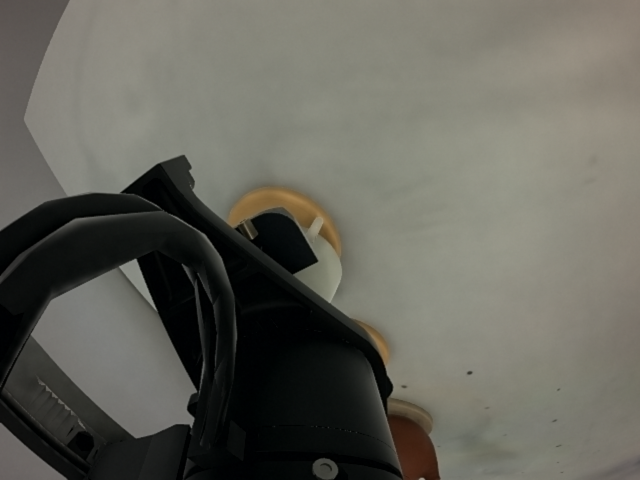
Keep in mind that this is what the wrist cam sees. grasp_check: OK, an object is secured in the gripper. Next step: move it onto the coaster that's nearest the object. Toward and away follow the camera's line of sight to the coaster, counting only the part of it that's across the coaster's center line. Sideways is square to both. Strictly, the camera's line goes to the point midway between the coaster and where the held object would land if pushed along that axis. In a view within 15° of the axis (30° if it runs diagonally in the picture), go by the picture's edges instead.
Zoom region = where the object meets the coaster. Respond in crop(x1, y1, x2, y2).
crop(170, 130, 420, 380)
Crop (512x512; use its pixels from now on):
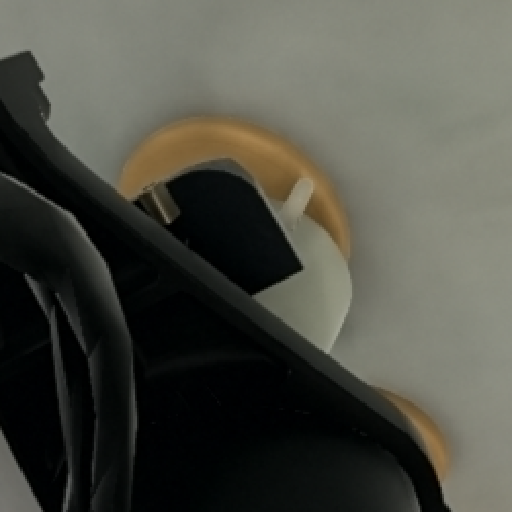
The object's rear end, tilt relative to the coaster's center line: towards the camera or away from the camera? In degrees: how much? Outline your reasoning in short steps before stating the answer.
If it were straight, the object would be seen about 43° from end-on
It's seen about 41° from end-on
Its rear end leans 43 - 41 = 2° towards the camera, so its leading end points away from the camera
Answer: towards, 2°
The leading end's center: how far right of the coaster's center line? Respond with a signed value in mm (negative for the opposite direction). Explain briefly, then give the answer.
Leading end at (259, 274), coaster at (223, 240)
Gap along the axis ≈ 2.9 mm
Pushed straight on, it lands at (263, 268)
Its miss has a component of 49.2 px right
Scale that way ≈ 3.4 px/mm
Offset = 49.2 / 3.4 = 14.5 mm
Answer: +14.5
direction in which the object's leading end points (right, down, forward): [0.28, -0.51, 0.82]
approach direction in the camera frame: [0.28, -0.54, 0.80]
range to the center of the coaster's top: 19.2 cm
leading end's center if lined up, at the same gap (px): (219, 245)
